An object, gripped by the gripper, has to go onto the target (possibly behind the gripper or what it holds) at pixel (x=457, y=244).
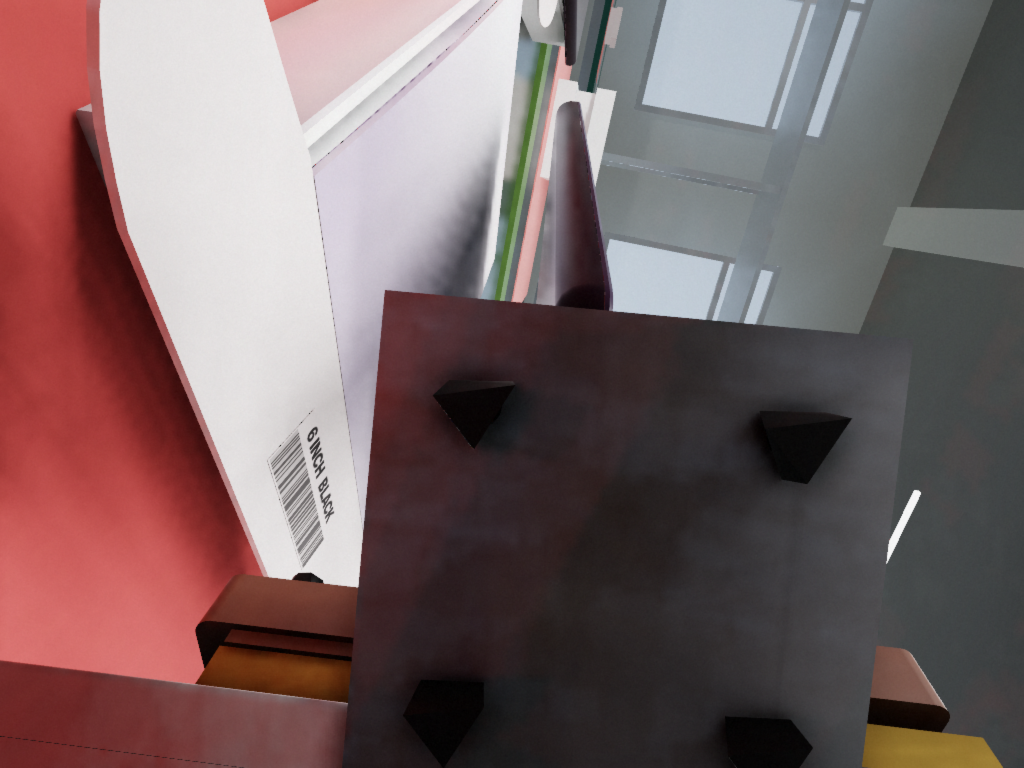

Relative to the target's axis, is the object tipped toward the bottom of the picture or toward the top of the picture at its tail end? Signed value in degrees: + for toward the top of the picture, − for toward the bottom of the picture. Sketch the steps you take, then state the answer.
Leading end at [536, 343]
10 mm back along its center line: [568, 346]
If it were straight, that would be at [567, 350]
The difference has a component of 3.7 px toward the top of the picture
At about 3.19 px/mm, that's 3.7 / 3.19 = 1.2 mm
Its tail end leans asin(1.2 / 10) = 7° that way, so its leading end points toward the bottom of the picture
Final answer: 7
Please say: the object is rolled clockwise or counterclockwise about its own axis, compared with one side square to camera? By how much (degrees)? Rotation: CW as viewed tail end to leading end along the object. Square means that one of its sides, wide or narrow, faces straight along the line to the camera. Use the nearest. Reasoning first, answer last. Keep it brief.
Across its leading end, its midline runs from [522, 469] to [556, 160]
Square to the camera, that would run from [520, 516] to [553, 162]
So it's rolled about 32° counterclockwise
Final answer: 32° counterclockwise
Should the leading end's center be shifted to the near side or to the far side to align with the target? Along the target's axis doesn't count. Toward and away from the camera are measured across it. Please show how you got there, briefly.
Leading end at [536, 343], target at [457, 244]
Gap along the axis ≈ 31.3 mm
Pushed straight on, it lands at [440, 322]
Its miss has a component of 2.6 px to the near side
Scale that way ≈ 0.63 px/mm
Offset = 2.6 / 0.63 = 4.1 mm
Final answer: far side
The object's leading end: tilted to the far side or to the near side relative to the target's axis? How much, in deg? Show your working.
If it were straight, the object would be seen about 88° from end-on
It's seen about 91° from end-on
Its tail end leans 91 - 88 = 3° to the far side, so its leading end points to the near side
Final answer: 3° to the near side
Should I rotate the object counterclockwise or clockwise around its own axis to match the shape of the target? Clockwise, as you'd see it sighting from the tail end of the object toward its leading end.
counterclockwise
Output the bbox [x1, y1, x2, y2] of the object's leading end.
[508, 102, 557, 679]
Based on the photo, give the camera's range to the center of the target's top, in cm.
18.6 cm
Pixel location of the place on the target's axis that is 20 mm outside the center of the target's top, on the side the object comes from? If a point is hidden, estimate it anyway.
[519, 256]
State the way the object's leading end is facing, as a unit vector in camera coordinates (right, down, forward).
[-1.00, -0.09, 0.01]
